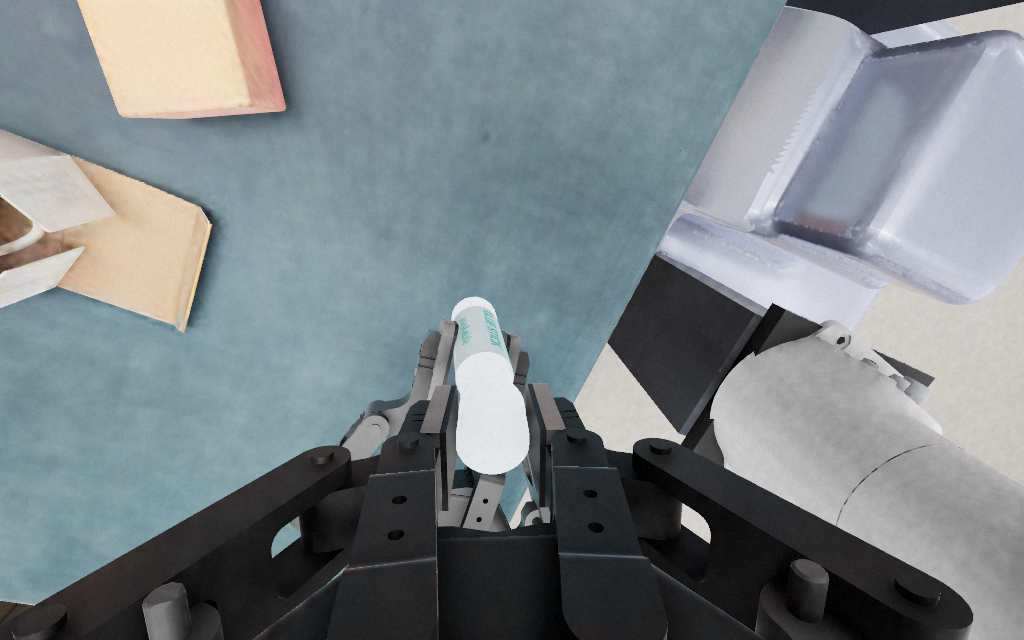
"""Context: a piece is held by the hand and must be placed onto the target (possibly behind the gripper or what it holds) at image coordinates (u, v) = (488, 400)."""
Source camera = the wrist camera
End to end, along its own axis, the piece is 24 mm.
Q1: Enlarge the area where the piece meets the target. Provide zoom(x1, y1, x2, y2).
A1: zoom(430, 350, 560, 480)
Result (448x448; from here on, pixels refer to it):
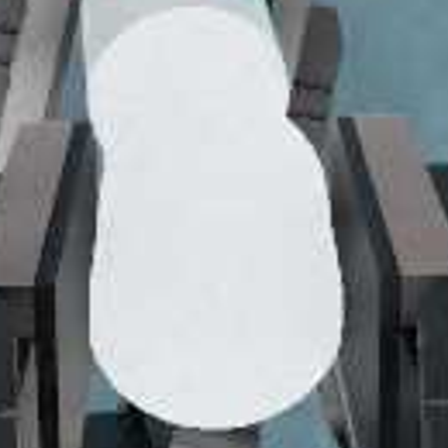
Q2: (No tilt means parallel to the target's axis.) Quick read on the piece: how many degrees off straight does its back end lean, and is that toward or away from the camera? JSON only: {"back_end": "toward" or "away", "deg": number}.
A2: {"back_end": "toward", "deg": 6}
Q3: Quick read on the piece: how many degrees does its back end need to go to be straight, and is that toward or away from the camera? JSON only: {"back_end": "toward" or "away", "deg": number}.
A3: {"back_end": "away", "deg": 6}
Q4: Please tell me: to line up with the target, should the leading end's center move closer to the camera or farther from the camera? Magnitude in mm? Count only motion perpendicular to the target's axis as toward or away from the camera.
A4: Closer, 1.9 mm
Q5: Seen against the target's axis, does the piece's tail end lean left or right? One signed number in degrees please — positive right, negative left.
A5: -4
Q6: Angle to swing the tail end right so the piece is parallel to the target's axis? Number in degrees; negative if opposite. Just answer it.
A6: 4
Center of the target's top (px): (203, 175)
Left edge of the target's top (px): (107, 194)
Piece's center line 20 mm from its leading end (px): (216, 298)
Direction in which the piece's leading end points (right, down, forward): [-0.05, -0.28, 0.96]
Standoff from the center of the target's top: 1.9 mm
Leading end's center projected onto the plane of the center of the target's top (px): (211, 189)
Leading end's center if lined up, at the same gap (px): (204, 185)
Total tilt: 8°
